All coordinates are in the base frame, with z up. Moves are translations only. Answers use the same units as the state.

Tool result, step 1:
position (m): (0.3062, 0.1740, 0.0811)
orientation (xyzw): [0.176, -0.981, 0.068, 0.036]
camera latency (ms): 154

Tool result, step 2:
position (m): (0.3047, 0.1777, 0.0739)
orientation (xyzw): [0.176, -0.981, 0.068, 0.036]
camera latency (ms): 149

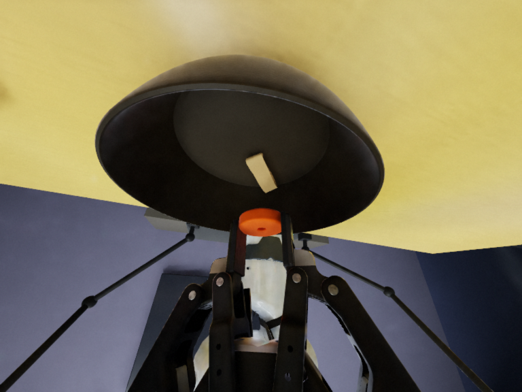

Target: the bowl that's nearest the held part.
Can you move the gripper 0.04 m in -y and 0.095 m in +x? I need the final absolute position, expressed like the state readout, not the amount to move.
(0.3997, 0.1377, 0.0739)
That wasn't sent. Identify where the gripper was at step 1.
(0.3062, 0.1740, 0.0811)
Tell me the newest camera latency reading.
149 ms
